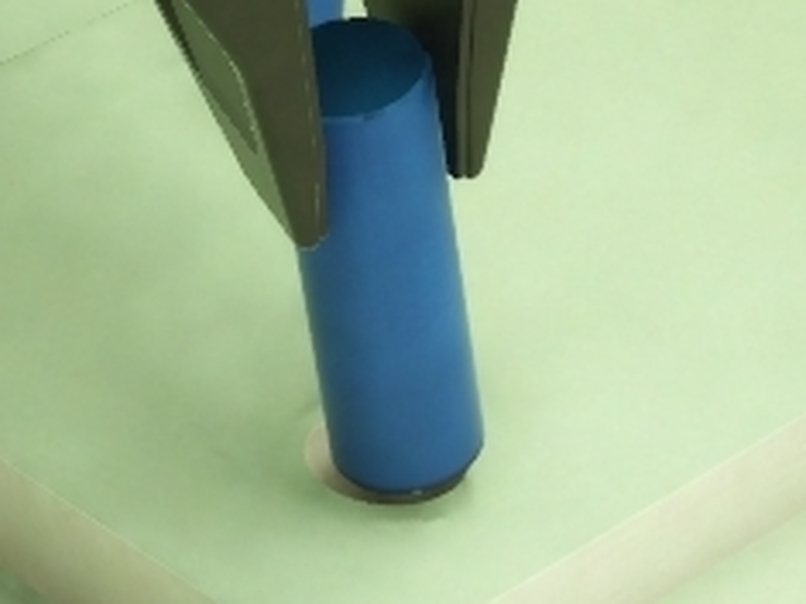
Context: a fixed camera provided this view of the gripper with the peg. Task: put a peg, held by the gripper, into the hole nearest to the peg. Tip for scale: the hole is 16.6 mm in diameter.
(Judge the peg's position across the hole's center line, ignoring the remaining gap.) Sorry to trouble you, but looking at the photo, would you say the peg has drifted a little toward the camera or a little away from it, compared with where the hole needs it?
toward

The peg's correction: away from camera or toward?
Away from the camera.

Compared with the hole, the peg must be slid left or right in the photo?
Left

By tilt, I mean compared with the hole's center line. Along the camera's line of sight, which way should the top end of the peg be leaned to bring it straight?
Away from the camera

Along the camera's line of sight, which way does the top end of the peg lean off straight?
Toward the camera

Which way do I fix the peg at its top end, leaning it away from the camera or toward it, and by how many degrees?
Away from the camera, 8°

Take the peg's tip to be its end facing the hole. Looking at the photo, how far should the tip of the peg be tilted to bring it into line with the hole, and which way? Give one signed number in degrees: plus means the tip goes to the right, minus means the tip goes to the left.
-10°
